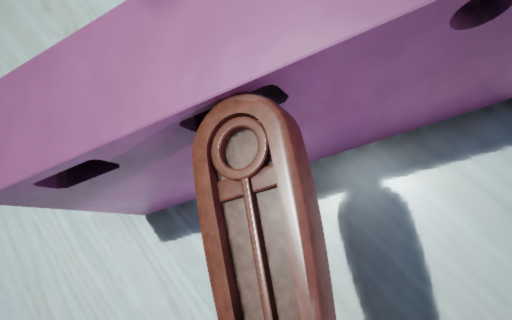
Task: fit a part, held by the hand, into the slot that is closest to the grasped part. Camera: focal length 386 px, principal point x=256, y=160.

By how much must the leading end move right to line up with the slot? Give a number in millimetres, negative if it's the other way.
-1.6
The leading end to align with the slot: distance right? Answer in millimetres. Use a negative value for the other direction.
-1.6
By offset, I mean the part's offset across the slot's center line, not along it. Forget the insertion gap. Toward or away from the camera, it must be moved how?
Away from the camera
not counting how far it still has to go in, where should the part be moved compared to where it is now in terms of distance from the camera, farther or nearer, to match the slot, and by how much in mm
farther, 6.2 mm
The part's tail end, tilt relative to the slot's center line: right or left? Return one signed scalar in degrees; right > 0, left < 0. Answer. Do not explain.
-1
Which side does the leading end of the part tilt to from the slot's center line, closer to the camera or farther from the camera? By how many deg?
Farther, 1°
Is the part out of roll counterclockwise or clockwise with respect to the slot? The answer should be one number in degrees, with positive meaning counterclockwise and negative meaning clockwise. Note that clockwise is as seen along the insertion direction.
0
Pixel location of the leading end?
x=237, y=101
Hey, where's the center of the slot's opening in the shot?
x=233, y=111
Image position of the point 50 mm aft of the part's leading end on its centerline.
x=272, y=302
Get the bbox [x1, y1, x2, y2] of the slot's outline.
[180, 84, 289, 132]
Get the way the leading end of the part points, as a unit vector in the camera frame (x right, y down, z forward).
[-0.17, -0.94, 0.30]
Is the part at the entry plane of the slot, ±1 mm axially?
Yes
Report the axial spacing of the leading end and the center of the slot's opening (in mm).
0.2 mm
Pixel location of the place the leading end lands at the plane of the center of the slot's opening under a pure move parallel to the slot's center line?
x=237, y=100
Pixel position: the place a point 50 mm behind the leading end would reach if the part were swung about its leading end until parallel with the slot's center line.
x=277, y=300
